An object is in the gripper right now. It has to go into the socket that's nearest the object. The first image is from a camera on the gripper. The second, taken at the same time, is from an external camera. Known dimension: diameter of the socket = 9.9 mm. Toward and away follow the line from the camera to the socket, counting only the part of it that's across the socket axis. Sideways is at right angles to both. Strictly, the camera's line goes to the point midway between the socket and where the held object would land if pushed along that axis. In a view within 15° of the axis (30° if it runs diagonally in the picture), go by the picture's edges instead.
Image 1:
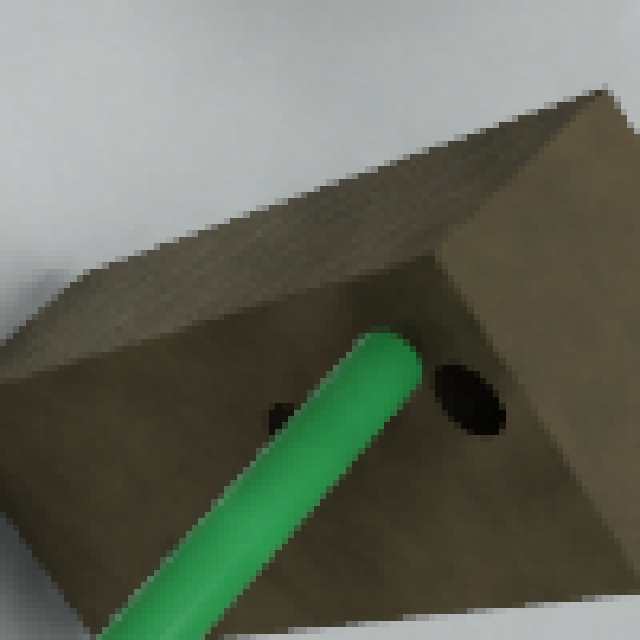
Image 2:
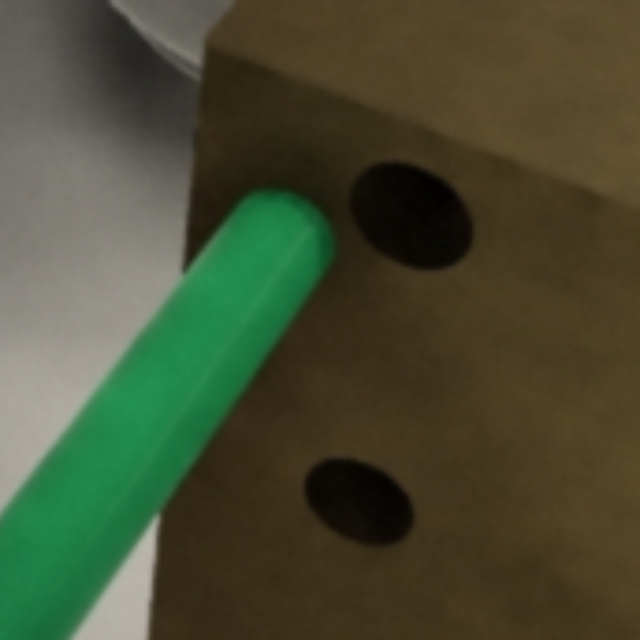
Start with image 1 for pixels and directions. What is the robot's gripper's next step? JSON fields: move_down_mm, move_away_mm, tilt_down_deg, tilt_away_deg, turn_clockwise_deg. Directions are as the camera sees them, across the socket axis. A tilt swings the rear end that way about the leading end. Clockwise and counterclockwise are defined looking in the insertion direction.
{"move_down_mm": 9.1, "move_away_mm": -0.3, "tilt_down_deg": -4, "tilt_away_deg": 4, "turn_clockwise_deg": 0}
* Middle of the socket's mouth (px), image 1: [468, 400]
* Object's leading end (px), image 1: [391, 360]
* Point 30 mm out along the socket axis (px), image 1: [303, 568]
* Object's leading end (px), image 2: [283, 235]
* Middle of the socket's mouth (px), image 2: [411, 217]
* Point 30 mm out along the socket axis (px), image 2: [247, 462]
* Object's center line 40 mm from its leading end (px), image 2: [58, 552]
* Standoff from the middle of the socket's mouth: 3 mm
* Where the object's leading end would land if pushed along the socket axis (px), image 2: [301, 211]
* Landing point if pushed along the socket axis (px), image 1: [409, 342]
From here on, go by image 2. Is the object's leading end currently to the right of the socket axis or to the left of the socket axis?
Left
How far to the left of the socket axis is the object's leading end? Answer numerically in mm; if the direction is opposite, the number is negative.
7
